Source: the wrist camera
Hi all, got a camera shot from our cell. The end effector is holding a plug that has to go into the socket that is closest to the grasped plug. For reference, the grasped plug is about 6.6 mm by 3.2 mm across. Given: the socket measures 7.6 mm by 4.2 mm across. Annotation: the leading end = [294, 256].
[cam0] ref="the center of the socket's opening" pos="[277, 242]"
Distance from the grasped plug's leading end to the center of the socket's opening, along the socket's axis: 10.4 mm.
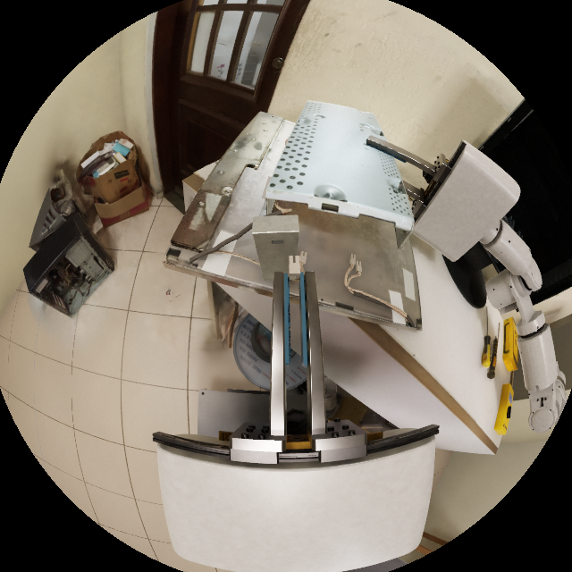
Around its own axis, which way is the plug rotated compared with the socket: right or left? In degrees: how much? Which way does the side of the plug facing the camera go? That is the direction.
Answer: Can't tell exactly from this view: probably between 29° left and 12° right. A closer look or another angle would help.
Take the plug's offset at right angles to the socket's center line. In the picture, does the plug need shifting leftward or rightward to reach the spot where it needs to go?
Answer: It needs shifting leftward.
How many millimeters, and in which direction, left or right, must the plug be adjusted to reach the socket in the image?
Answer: 9.8 mm, left
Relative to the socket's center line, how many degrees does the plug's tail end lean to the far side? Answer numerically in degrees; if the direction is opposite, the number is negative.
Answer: -7
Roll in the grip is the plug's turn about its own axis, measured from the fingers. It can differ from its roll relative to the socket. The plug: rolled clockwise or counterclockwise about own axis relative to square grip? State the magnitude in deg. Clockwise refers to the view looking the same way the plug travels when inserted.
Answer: Unclear from this view: probably between 32° clockwise and 8° counterclockwise. A closer look or another angle would help.
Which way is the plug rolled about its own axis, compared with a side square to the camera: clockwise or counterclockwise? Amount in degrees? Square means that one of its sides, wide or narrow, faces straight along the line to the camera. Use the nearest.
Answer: Can't tell exactly from this view: probably between 20° clockwise and 21° counterclockwise. I'd look again from closer, or from another side.
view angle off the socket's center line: 56°
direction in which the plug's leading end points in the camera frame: [-0.02, -0.87, 0.49]
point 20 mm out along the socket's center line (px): [278, 270]
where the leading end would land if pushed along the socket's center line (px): [293, 243]
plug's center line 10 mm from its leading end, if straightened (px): [294, 271]
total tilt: 8°
